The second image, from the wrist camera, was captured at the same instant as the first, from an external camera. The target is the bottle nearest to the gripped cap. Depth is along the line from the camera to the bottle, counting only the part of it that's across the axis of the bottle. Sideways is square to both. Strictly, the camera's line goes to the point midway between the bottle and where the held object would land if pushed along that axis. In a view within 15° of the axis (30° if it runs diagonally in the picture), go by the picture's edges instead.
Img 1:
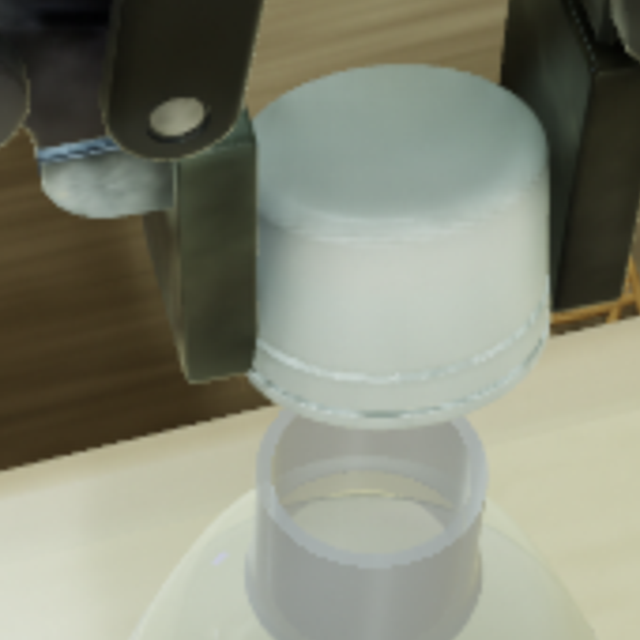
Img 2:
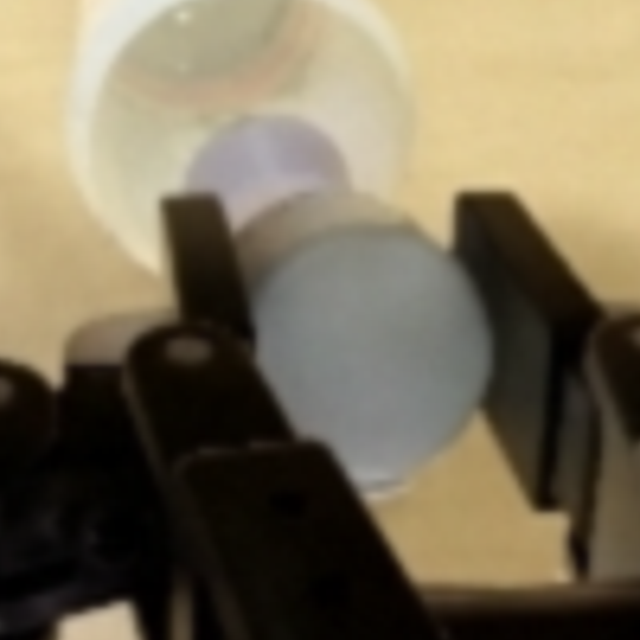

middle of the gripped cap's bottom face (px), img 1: (389, 331)
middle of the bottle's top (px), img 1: (371, 468)
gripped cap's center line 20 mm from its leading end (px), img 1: (381, 168)
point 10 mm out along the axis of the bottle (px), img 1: (373, 415)
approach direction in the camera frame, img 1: [0.14, 0.62, 0.78]
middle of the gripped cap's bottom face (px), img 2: (325, 308)
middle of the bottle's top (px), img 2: (288, 251)
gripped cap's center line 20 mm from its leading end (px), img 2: (356, 340)
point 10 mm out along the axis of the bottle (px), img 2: (298, 279)
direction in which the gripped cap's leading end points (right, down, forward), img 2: [-0.06, -0.01, 1.00]
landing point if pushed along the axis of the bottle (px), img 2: (300, 242)
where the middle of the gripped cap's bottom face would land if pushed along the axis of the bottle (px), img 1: (384, 454)
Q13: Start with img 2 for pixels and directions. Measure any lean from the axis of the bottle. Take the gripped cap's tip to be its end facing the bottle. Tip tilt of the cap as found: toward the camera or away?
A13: As found, the tip is tilted 13° away from the camera.
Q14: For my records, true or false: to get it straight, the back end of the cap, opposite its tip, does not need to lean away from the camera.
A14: False
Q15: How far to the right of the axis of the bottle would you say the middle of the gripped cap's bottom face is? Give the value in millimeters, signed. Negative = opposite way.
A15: +2
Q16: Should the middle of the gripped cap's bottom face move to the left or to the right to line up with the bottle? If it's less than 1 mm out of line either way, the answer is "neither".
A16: left
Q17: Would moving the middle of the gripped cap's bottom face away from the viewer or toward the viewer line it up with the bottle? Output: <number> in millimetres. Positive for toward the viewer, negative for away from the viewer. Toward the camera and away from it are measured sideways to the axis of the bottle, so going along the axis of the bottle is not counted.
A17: -1
